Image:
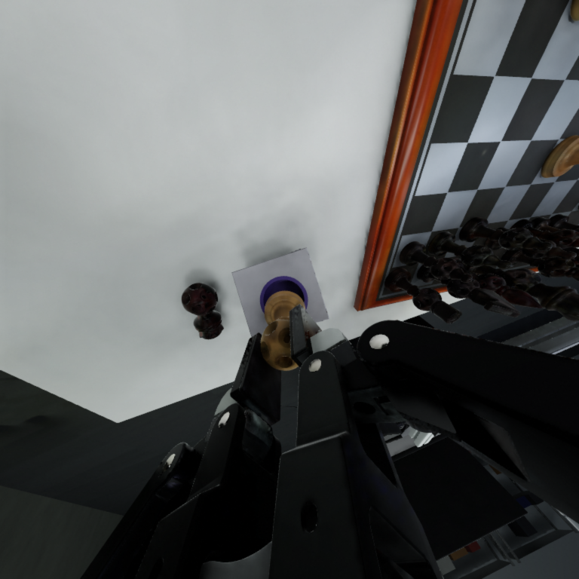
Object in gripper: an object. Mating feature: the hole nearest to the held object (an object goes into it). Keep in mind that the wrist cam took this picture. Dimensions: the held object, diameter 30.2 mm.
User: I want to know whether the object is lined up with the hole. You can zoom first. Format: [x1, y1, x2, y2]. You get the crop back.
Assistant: [210, 250, 340, 380]
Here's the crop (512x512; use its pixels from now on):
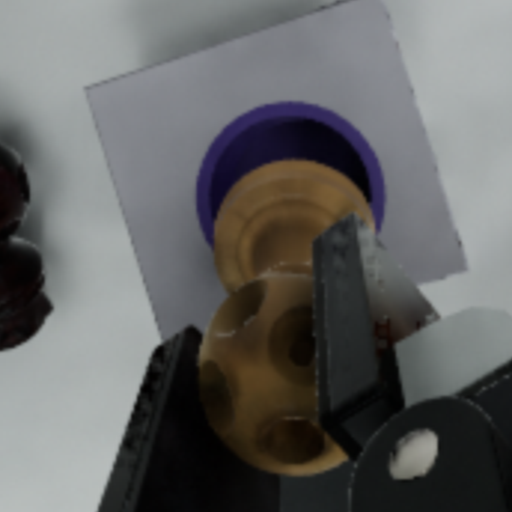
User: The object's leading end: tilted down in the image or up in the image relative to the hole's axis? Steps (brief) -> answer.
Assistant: Leading end at (295, 233)
50 mm back along its center line: (285, 397)
If it were straight, that would be at (247, 286)
The difference has a component of 115.2 px down in the image
At about 8.3 px/mm, that's 115.2 / 8.3 = 13.9 mm
Its back end leans asin(13.9 / 50) = 16° that way, so its leading end points up in the image
So: up
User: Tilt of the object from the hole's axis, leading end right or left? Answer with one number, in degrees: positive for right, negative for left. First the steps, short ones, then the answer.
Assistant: Leading end at (295, 233)
50 mm back along its center line: (285, 397)
If it were straight, that would be at (247, 286)
The difference has a component of 34.8 px right
At about 8.24 px/mm, that's 34.8 / 8.24 = 4.2 mm
Its back end leans asin(4.2 / 50) = 5° that way, so its leading end points left
So: -5
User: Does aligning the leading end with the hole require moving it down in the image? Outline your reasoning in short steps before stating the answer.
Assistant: Leading end at (295, 233), hole at (289, 197)
Gap along the axis ≈ 6.3 mm
Pushed straight in, it lands at (298, 230)
Its miss has a component of 32.7 px down in the image
Scale that way ≈ 5.0 px/mm
Offset = 32.7 / 5.0 = 6.5 mm
So: no
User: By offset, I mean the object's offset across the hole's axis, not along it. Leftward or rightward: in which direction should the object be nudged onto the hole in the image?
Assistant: Leftward
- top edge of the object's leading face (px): (294, 157)
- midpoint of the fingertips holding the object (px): (302, 335)
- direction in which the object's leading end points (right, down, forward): [0.00, -0.29, 0.96]
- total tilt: 17°
